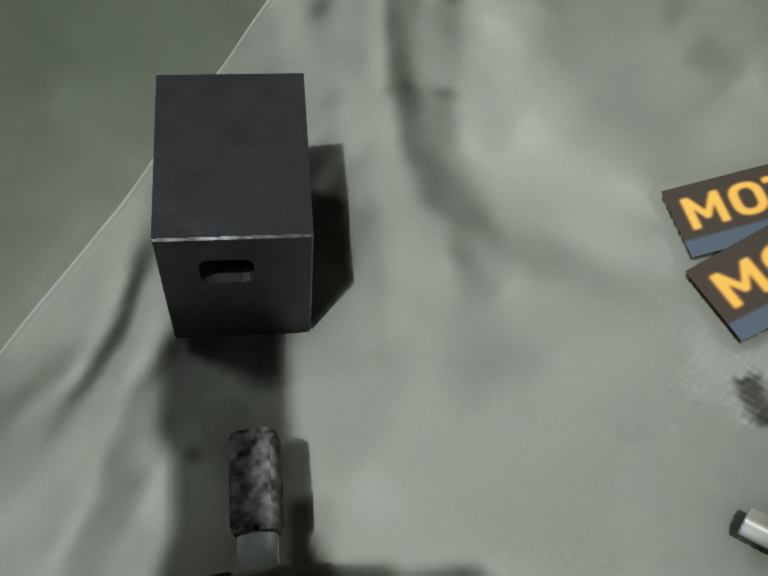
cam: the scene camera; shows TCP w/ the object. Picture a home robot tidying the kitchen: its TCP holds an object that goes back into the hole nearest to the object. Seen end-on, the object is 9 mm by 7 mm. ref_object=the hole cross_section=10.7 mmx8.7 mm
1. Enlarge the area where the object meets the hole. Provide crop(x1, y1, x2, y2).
crop(0, 166, 410, 576)
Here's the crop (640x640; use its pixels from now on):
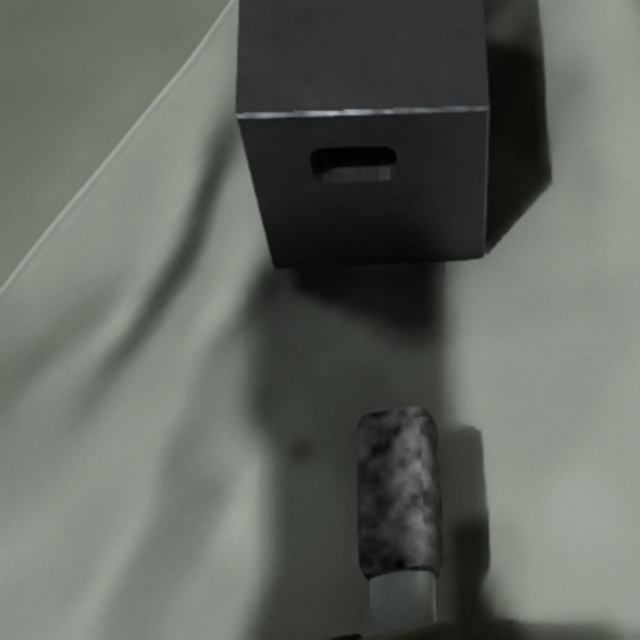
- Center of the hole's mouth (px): (354, 164)
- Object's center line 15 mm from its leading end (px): (401, 537)
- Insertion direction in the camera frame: [-0.09, -0.87, 0.48]
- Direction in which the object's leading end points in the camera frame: [-0.09, -0.87, 0.49]
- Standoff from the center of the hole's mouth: 31 mm
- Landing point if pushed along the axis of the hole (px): (391, 189)
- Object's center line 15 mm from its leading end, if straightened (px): (400, 537)
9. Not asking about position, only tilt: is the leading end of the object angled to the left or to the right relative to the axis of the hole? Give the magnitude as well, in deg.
0°
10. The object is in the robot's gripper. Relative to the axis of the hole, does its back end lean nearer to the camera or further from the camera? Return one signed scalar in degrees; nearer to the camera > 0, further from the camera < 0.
0
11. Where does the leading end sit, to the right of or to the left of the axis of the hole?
Right
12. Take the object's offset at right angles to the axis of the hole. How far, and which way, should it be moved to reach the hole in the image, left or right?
5 mm left
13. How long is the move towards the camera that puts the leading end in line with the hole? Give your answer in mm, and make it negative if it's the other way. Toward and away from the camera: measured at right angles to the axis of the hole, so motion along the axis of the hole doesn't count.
6
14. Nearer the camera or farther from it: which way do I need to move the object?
Nearer the camera.
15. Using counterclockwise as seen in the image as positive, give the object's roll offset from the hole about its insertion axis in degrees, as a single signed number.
14
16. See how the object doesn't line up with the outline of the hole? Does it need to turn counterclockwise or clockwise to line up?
clockwise
